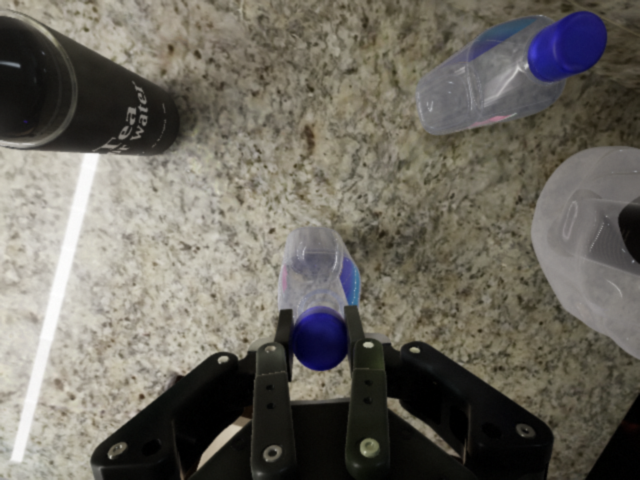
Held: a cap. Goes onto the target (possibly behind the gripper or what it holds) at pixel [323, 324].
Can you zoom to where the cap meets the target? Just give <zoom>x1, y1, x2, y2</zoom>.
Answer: <zoom>260, 260, 370, 370</zoom>
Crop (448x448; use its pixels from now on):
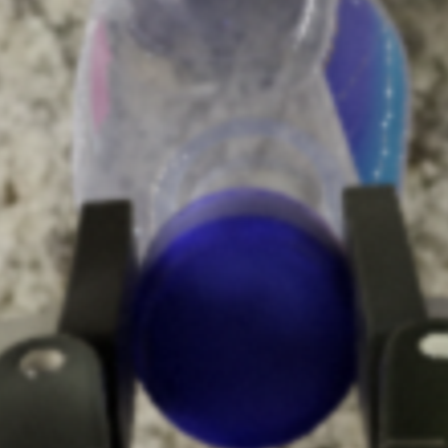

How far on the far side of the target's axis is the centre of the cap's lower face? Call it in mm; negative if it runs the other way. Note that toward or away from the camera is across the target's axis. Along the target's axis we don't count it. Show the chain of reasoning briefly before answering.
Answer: Leading end at (246, 296), target at (259, 263)
Gap along the axis ≈ 15.1 mm
Pushed straight on, it lands at (241, 248)
Its miss has a component of 16.9 px to the near side
Scale that way ≈ 6.1 px/mm
Offset = 16.9 / 6.1 = 2.8 mm
So: -2.8

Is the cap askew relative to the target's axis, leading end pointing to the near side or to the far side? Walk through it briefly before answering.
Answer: Leading end at (246, 296)
20 mm back along its center line: (247, 335)
If it were straight, that would be at (253, 371)
The difference has a component of 34.4 px to the near side
At about 7.18 px/mm, that's 34.4 / 7.18 = 4.8 mm
Its rear end leans asin(4.8 / 20) = 14° that way, so its leading end points to the far side
So: Far side

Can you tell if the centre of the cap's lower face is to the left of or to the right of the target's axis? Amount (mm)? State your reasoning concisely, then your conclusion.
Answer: Leading end at (246, 296), target at (259, 263)
Gap along the axis ≈ 15.1 mm
Pushed straight on, it lands at (241, 248)
Its miss has a component of 15.9 px left
Scale that way ≈ 6.61 px/mm
Offset = 15.9 / 6.61 = 2.4 mm
So: 2.4 mm left
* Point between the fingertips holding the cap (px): (244, 256)
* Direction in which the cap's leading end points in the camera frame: [-0.01, 0.02, 1.00]
